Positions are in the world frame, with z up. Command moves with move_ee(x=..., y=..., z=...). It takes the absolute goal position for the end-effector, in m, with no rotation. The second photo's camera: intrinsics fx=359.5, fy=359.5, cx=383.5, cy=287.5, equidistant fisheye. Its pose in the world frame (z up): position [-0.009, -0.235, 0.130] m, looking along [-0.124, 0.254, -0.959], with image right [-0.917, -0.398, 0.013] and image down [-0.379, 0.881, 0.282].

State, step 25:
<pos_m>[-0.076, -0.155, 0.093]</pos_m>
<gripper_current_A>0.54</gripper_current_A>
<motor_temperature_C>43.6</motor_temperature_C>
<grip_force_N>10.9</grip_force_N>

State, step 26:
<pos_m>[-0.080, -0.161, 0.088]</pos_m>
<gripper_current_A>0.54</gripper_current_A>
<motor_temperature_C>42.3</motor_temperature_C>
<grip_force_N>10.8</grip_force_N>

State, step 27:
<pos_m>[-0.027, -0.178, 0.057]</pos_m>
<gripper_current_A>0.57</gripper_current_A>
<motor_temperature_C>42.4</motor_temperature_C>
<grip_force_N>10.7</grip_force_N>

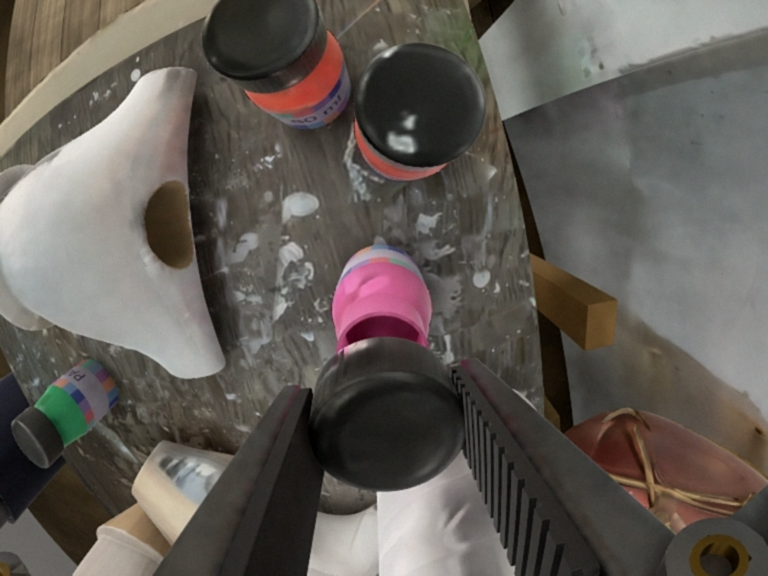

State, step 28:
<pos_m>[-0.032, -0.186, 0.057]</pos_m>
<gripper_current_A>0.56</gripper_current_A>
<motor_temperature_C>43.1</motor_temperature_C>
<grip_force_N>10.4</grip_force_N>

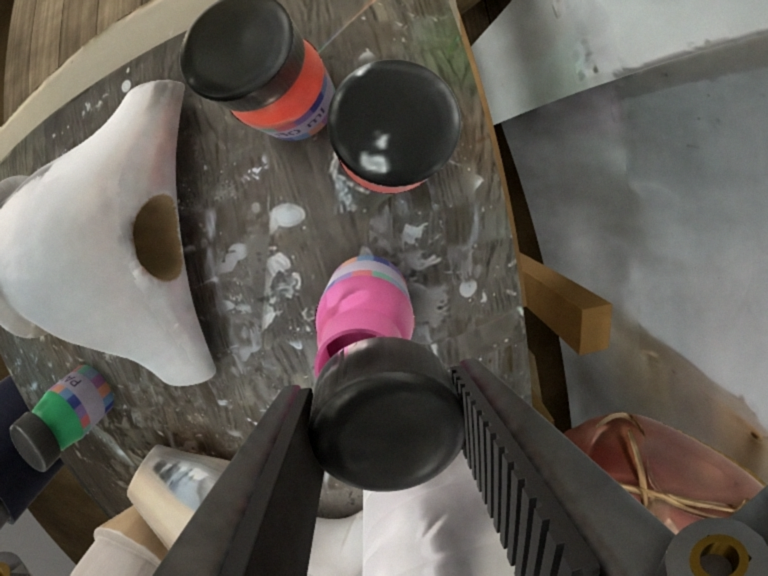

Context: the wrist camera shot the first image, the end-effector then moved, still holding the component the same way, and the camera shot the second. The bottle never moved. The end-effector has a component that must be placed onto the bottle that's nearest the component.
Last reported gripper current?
0.56 A
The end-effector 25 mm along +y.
move_ee(x=-0.032, y=-0.161, z=0.057)
